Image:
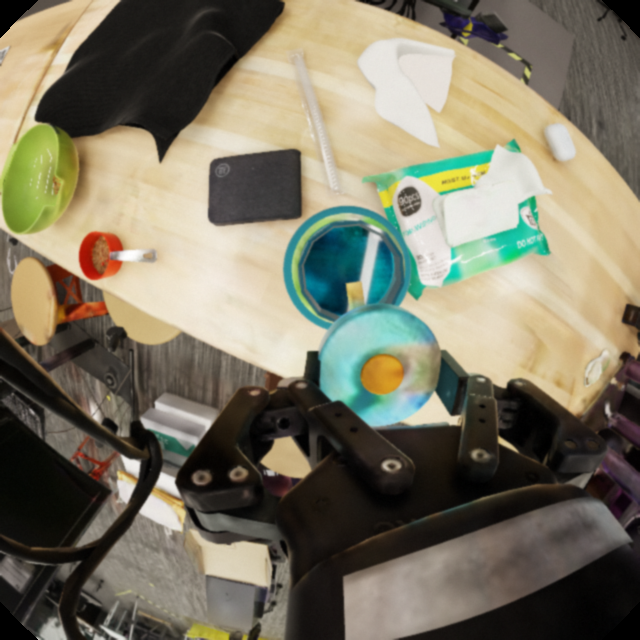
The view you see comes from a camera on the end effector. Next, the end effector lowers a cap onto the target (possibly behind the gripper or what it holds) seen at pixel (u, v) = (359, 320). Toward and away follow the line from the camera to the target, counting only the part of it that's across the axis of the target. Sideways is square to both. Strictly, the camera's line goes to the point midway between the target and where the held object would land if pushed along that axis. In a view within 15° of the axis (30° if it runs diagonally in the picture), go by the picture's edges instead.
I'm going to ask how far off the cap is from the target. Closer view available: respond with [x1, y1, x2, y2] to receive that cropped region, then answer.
[250, 220, 500, 470]
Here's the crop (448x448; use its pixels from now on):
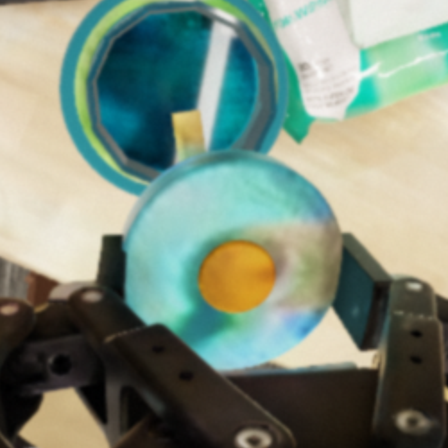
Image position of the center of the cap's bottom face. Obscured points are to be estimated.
[227, 255]
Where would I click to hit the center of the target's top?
[196, 180]
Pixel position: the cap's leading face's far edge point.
[261, 338]
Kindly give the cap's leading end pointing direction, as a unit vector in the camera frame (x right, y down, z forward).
[0.01, -0.21, 0.98]
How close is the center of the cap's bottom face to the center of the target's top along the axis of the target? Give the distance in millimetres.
Hard to tell from nearly end-on: probably 0 to 14 mm. A side view would settle it.
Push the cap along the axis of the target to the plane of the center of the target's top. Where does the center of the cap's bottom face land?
[224, 248]
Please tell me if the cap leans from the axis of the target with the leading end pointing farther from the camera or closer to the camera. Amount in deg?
Farther, 1°
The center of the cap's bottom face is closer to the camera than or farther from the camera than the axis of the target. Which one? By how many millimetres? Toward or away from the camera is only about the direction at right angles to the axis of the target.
Farther, 25.0 mm
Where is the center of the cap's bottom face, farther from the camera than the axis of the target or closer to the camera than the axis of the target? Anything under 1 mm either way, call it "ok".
Farther
